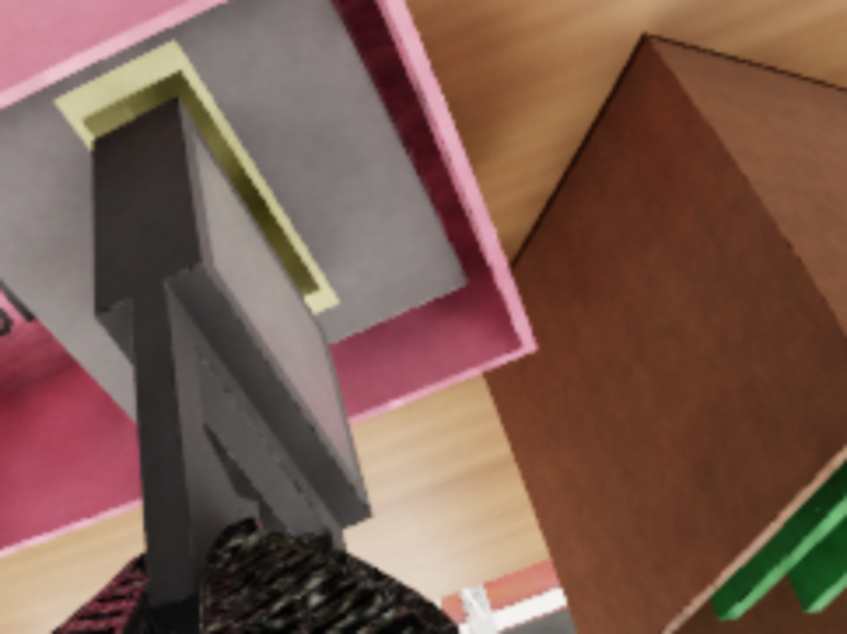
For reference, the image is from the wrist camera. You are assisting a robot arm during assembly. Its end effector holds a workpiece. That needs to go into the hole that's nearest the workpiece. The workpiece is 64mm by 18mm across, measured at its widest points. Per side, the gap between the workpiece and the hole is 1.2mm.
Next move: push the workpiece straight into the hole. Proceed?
No. Swing the workpiece's rear end 9 deg away from the camera, pivoting on its leading end. Move the workpiece 3.3 mm toward the camera. Then guide it straight in.
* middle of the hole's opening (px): [211, 211]
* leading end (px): [216, 243]
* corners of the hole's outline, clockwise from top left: [80, 119], [180, 69], [321, 289], [235, 327]
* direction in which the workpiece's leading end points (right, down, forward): [-0.09, -0.58, 0.81]
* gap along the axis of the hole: 5.6 mm
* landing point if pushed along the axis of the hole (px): [212, 223]
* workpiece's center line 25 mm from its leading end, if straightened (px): [236, 338]
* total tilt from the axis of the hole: 10 deg
